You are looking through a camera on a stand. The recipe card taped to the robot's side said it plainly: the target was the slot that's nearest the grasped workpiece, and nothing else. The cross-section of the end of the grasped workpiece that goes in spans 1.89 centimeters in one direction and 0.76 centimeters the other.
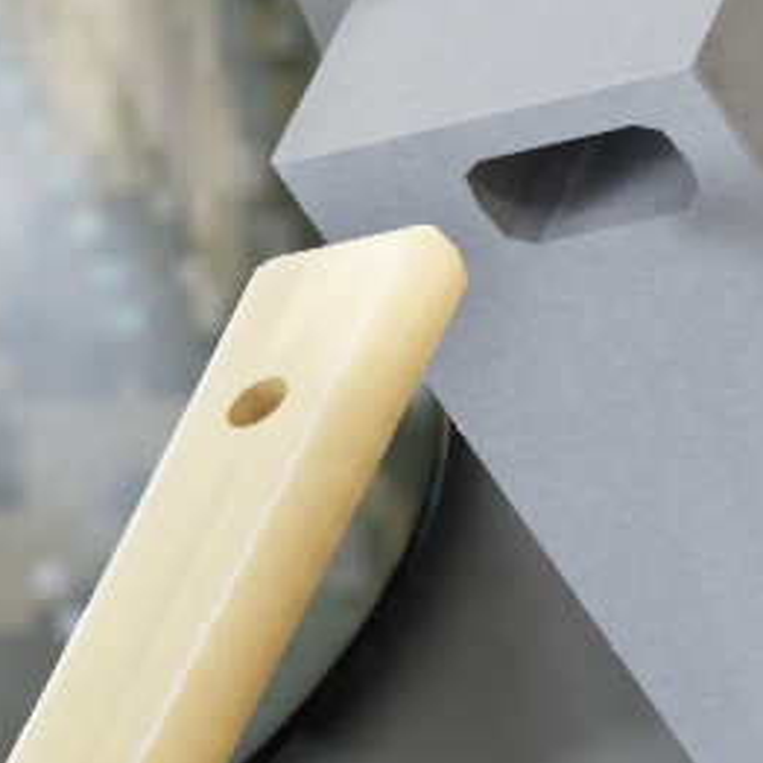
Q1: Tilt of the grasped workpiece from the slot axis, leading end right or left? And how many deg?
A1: 1° right
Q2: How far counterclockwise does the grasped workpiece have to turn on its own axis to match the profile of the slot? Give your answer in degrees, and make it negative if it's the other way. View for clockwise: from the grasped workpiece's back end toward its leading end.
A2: 0
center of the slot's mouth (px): (584, 185)
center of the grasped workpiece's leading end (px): (368, 262)
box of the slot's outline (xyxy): [469, 126, 699, 242]
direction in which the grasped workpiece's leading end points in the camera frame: [0.31, -0.67, 0.68]
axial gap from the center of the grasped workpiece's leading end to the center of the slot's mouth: 14.0 mm
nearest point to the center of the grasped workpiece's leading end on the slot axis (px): (529, 302)
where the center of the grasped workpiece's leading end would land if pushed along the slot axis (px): (425, 146)
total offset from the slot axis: 13.5 mm
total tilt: 1°
